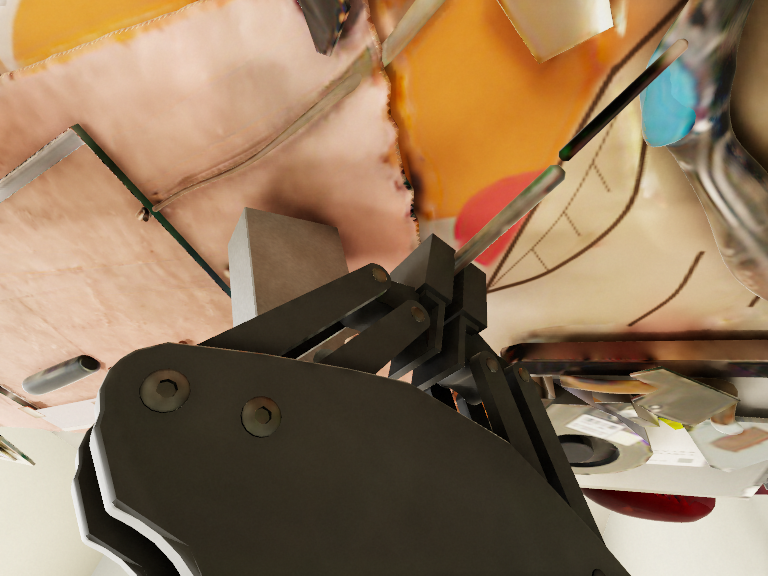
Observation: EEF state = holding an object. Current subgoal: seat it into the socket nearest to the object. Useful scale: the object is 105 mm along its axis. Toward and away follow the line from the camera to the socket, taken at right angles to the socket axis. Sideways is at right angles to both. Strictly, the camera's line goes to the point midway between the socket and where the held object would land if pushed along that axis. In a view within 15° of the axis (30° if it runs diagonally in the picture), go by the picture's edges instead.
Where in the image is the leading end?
x=354, y=351
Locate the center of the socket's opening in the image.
x=328, y=362
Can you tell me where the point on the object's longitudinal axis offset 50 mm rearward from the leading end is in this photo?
x=465, y=248
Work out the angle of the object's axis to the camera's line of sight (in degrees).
48.2 degrees
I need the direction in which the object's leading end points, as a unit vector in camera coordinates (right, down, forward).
[-0.59, 0.60, 0.54]
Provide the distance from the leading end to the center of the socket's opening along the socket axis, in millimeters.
11.3 mm
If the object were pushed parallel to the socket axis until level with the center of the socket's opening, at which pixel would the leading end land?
x=338, y=366
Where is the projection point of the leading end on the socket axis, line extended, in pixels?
x=343, y=347
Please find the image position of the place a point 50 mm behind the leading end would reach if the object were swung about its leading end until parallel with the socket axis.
x=457, y=255
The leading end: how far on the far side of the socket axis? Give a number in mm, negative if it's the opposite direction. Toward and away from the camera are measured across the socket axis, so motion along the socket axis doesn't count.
2.0
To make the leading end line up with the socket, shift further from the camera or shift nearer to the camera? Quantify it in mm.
nearer, 2.0 mm
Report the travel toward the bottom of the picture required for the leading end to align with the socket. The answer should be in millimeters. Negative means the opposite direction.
-3.4
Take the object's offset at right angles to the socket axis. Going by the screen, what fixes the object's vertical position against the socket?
Bring it higher
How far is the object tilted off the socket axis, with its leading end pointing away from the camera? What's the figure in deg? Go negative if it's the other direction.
-7.2
